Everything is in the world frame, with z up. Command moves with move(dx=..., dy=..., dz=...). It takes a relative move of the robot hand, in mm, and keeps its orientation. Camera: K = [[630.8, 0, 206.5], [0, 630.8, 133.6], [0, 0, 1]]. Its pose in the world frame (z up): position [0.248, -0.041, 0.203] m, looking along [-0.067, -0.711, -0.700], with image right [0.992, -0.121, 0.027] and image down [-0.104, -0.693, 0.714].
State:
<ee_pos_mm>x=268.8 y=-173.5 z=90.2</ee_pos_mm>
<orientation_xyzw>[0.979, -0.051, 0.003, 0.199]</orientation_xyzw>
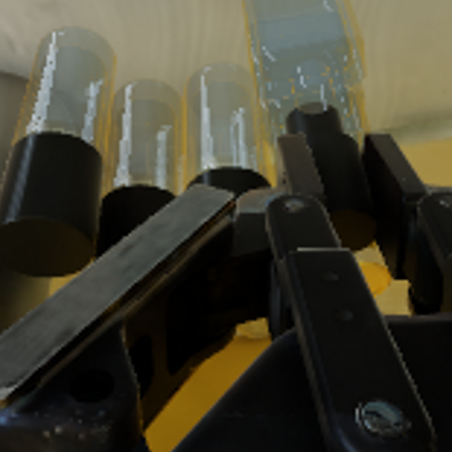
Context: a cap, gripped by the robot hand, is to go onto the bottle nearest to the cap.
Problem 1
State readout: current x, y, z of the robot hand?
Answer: x=268.8 y=-173.5 z=90.2
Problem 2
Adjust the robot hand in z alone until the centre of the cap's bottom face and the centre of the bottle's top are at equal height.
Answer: move(dx=0.0, dy=0.0, dz=-21.8)
